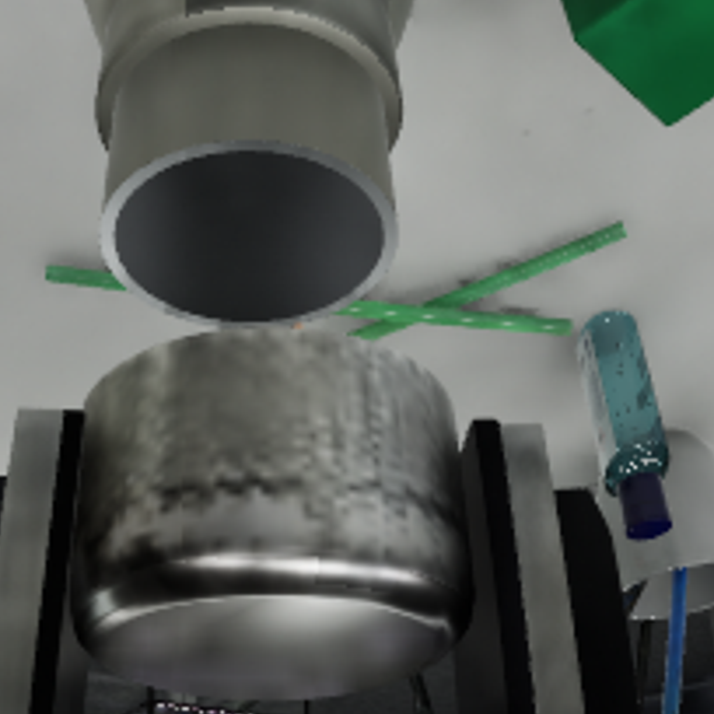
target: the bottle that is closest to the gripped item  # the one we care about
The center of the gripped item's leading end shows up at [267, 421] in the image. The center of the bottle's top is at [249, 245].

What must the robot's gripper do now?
Shift the gripped item 0.18 cm left and 1.08 cm closer to the camera. Then guide it straight on.
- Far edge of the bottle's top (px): [250, 331]
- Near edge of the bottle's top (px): [246, 139]
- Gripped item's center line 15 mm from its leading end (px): [268, 549]
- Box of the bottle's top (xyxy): [100, 140, 397, 329]
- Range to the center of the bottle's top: 12.1 cm
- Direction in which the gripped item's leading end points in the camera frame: [0.00, -0.68, 0.73]
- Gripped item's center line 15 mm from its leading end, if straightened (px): [269, 549]
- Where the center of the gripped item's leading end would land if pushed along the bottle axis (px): [265, 304]
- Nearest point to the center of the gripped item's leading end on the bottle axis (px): [249, 366]
